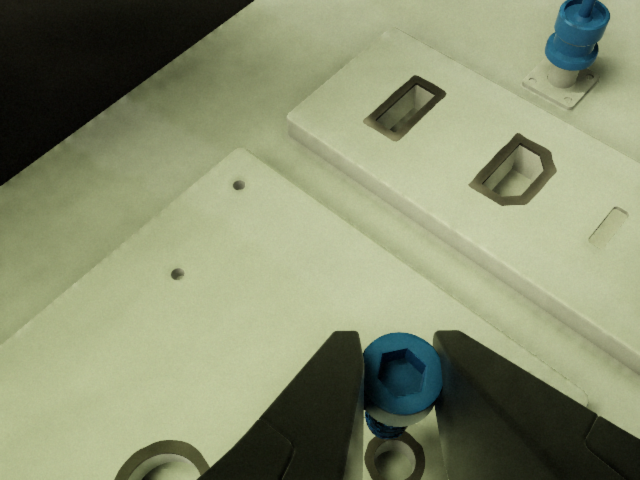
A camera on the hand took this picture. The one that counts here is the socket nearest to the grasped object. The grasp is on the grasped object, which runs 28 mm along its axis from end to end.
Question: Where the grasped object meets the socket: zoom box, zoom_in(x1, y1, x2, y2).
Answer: zoom_in(320, 300, 500, 480)
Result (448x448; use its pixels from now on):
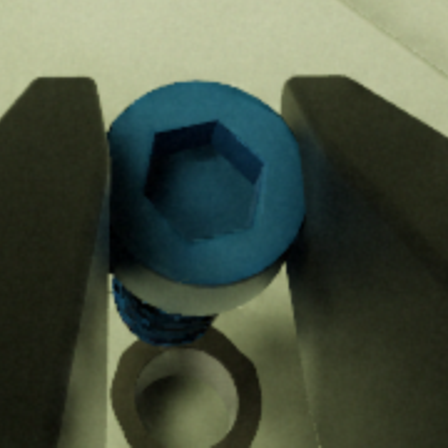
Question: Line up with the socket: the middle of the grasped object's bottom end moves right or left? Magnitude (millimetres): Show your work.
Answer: Leading end at (166, 290), socket at (186, 397)
Gap along the axis ≈ 20.6 mm
Pushed straight in, it lands at (155, 362)
Its miss has a component of 28.9 px left
Scale that way ≈ 11.77 px/mm
Offset = 28.9 / 11.77 = 2.5 mm
Answer: right, 2.5 mm
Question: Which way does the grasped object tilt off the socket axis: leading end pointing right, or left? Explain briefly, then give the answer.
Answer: Leading end at (166, 290)
20 mm back along its center line: (191, 216)
If it were straight, that would be at (180, 198)
The difference has a component of 9.7 px right
At about 15.48 px/mm, that's 9.7 / 15.48 = 0.6 mm
Its top leans asin(0.6 / 20) = 2° that way, so its leading end points left
Answer: left
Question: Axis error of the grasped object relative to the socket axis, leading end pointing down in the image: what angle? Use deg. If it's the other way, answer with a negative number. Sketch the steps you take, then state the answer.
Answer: Leading end at (166, 290)
20 mm back along its center line: (191, 216)
If it were straight, that would be at (180, 198)
The difference has a component of 17.8 px down in the image
At about 14.9 px/mm, that's 17.8 / 14.9 = 1.2 mm
Its top leans asin(1.2 / 20) = 3° that way, so its leading end points up in the image
Answer: -3
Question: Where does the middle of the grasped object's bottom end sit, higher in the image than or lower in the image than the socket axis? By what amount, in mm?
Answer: higher, 3.0 mm
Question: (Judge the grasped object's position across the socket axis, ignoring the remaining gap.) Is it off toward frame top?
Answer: Yes
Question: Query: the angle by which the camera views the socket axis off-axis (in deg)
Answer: 14°
